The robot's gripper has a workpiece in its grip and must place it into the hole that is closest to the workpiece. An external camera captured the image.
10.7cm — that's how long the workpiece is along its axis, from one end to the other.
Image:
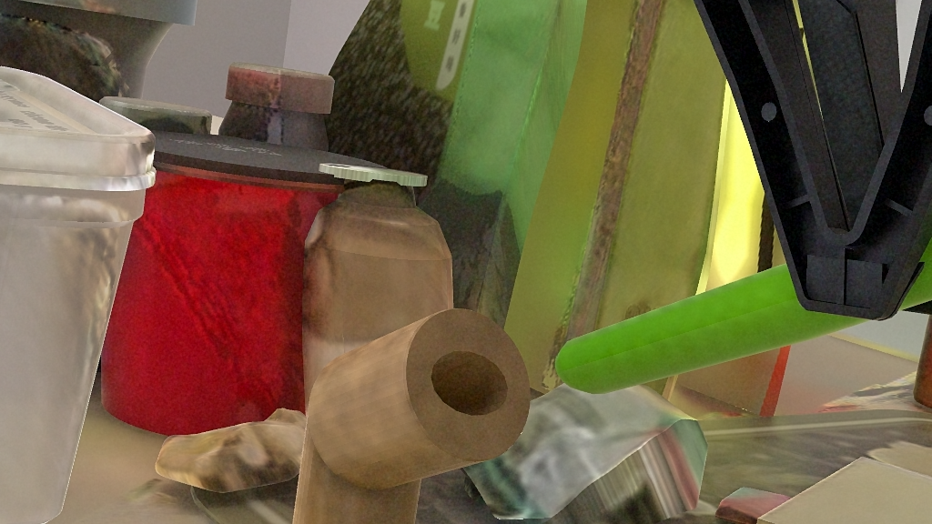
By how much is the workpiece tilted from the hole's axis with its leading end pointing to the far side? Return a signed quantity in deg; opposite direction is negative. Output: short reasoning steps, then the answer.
Leading end at (577, 369)
50 mm back along its center line: (807, 298)
If it were straight, that would be at (788, 298)
The difference has a component of 18.9 px to the far side
At about 3.96 px/mm, that's 18.9 / 3.96 = 4.8 mm
Its back end leans asin(4.8 / 50) = 6° that way, so its leading end points to the near side
So: -6

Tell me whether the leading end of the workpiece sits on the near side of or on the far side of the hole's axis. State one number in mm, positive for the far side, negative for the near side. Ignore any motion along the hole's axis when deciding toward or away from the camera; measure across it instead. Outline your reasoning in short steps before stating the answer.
Leading end at (577, 369), hole at (470, 383)
Gap along the axis ≈ 24.1 mm
Pushed straight in, it lands at (498, 396)
Its miss has a component of 22.2 px to the far side
Scale that way ≈ 3.95 px/mm
Offset = 22.2 / 3.95 = 5.6 mm
So: 5.6

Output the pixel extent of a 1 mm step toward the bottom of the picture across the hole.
5.1

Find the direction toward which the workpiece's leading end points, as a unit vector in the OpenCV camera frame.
[-0.66, 0.28, 0.70]
